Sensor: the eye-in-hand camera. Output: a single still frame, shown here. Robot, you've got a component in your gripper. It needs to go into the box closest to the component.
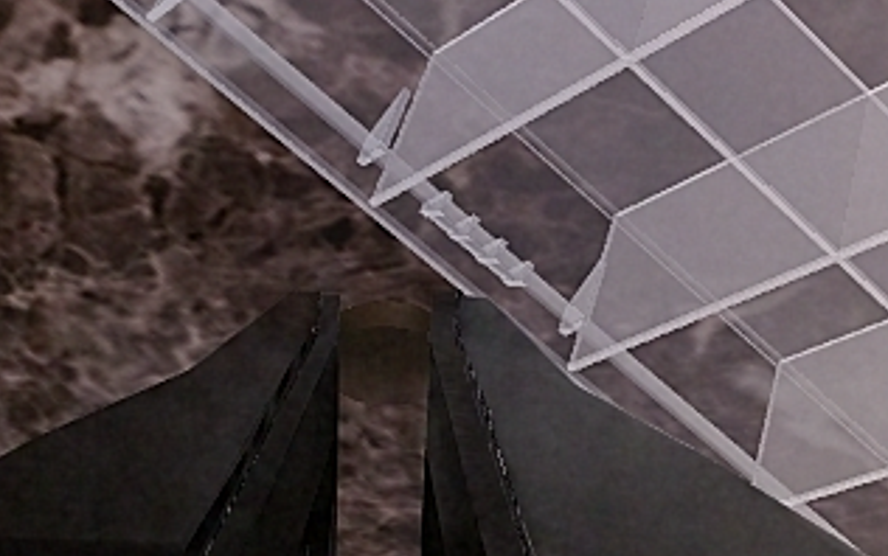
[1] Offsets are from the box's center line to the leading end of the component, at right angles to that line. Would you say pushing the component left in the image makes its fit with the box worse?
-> Yes
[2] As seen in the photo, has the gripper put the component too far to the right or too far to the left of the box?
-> It has put it too far to the left.
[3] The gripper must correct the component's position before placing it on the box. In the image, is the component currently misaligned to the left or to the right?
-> To the left
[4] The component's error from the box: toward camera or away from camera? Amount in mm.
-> Away from camera, 17.9 mm.
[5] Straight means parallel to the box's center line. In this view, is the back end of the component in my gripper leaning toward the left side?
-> No
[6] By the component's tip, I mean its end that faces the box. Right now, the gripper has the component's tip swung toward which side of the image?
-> Left
